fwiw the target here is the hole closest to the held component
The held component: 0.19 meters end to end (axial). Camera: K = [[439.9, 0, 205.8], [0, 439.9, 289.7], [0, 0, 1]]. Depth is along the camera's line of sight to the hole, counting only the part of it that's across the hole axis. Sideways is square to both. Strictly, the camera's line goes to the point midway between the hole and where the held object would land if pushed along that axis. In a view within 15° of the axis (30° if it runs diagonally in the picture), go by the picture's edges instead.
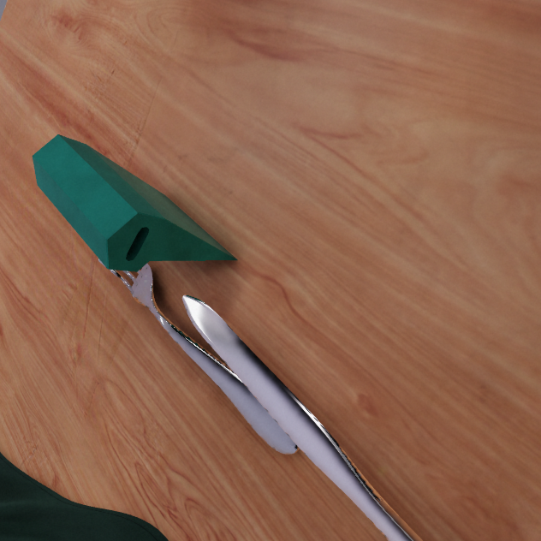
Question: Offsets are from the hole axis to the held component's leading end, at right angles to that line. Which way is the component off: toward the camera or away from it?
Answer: Away from the camera, 24.6 mm.
